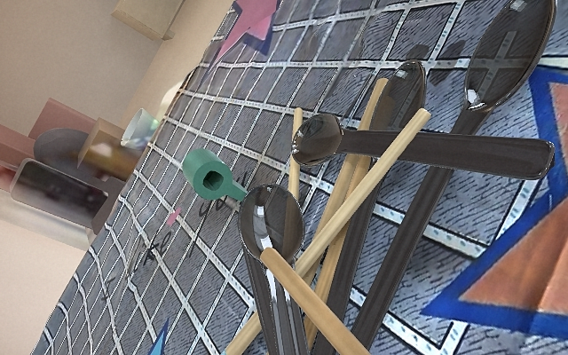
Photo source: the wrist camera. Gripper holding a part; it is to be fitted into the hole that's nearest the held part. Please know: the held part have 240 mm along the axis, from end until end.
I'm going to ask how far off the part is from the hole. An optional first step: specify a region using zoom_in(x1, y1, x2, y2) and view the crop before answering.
zoom_in(150, 130, 320, 300)
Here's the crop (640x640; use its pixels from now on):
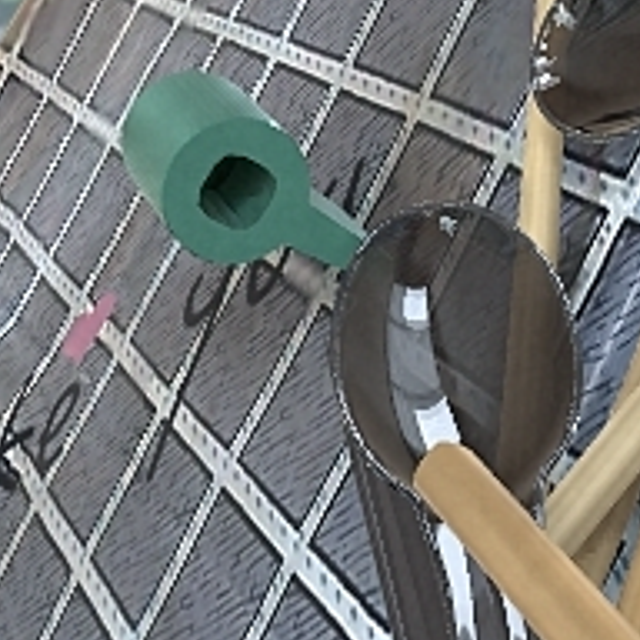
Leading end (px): [441, 467]
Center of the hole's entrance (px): [237, 192]
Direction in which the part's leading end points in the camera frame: [-0.43, -0.33, 0.84]
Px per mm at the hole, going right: 5.5
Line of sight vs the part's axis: 37°
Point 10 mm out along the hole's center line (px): [251, 208]
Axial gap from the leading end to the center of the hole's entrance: 121 mm
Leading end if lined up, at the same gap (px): [484, 474]
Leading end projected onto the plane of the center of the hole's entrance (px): [206, 185]

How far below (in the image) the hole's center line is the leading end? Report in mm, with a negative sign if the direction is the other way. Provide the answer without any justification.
-2

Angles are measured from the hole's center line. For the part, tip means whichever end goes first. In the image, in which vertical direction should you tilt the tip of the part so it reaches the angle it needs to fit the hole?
Down

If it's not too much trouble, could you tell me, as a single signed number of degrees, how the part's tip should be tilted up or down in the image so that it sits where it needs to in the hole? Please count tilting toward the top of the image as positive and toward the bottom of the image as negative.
-4°
